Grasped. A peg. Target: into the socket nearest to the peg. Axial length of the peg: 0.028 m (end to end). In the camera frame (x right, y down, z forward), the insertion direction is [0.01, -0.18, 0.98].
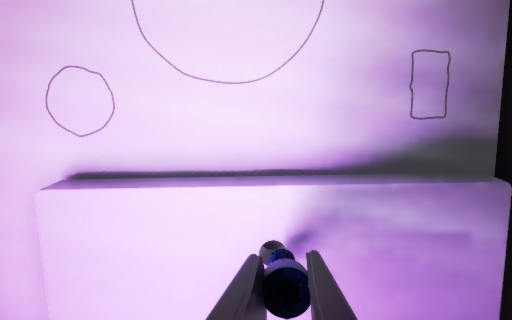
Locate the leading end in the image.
(282, 261)

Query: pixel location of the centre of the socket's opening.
(273, 253)

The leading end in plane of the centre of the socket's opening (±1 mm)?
No

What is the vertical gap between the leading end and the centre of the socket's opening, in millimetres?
7 mm

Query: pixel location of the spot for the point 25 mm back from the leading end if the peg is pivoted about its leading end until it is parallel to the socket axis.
(287, 305)

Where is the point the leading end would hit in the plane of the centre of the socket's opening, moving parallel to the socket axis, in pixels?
(280, 251)

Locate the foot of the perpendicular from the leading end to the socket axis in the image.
(274, 263)

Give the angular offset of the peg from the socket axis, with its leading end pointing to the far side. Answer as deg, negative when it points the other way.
10

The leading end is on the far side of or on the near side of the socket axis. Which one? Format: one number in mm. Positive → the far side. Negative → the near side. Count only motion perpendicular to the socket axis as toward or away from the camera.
0
